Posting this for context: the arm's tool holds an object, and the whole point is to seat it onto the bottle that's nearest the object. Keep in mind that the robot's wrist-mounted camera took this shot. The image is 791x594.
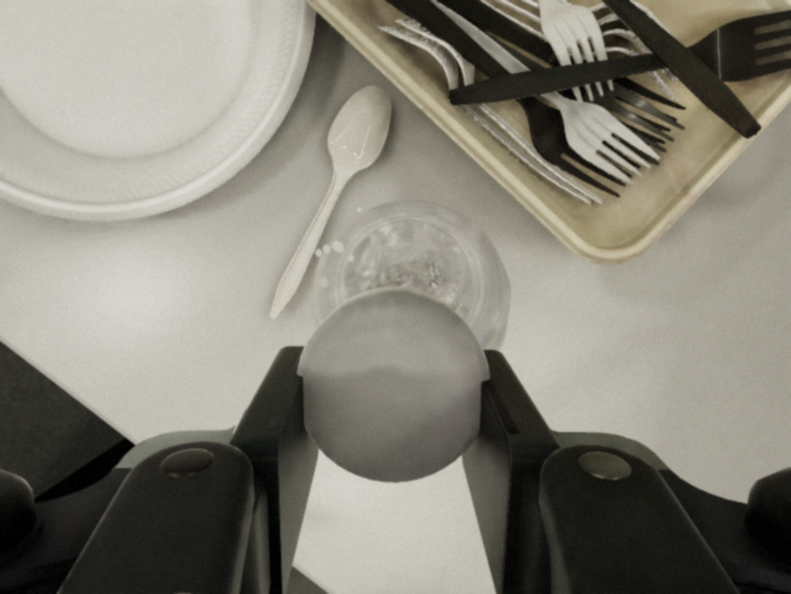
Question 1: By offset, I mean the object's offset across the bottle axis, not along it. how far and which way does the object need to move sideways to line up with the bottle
3.8 mm right
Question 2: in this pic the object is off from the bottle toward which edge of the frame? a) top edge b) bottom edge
b
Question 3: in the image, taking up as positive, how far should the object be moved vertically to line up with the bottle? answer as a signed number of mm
+5.6 mm
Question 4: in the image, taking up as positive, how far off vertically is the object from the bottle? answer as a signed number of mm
-5.6 mm
